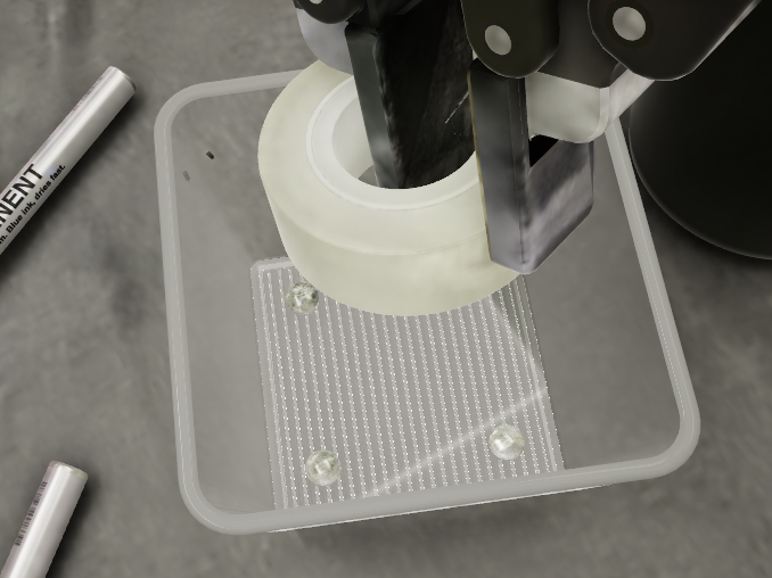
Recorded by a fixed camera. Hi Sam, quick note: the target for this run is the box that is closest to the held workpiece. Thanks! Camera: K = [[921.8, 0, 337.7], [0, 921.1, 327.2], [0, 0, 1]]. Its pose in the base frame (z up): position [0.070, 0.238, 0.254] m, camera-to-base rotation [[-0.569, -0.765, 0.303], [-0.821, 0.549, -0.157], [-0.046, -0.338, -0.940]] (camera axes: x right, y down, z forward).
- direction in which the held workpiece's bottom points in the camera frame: [0.16, 0.53, 0.83]
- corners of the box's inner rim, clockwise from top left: (165, 99), (583, 41), (693, 453), (199, 522)
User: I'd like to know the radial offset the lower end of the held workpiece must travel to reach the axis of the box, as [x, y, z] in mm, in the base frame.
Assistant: [-2.3, 4.2, 0.0]
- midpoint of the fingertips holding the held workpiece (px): (487, 208)
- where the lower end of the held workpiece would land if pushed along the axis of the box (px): (417, 242)
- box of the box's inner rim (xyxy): [165, 41, 693, 522]
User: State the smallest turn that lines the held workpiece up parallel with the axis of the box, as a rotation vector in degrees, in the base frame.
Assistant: [-2, -14, 0]
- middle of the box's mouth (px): (407, 261)
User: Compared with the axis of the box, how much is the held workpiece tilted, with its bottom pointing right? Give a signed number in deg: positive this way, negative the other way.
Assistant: 7.8
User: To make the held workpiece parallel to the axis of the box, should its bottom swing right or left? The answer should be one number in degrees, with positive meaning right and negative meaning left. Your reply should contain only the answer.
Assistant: -7.8
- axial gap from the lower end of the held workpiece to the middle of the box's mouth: 17.5 mm
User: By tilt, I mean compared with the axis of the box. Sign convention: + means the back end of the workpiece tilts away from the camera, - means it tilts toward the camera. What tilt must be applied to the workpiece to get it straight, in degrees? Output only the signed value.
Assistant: -11.9
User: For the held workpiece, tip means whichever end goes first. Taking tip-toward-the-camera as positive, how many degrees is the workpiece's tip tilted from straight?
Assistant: 11.9 degrees
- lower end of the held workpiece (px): (420, 203)
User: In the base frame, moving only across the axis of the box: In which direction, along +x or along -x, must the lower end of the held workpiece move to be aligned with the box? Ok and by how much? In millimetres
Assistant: -x, 2.3 mm
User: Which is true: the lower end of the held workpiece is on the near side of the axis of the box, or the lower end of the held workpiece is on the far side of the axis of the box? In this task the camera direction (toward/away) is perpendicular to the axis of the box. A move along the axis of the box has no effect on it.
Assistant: far side
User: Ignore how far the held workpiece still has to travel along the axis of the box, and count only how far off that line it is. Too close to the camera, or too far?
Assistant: Too far.
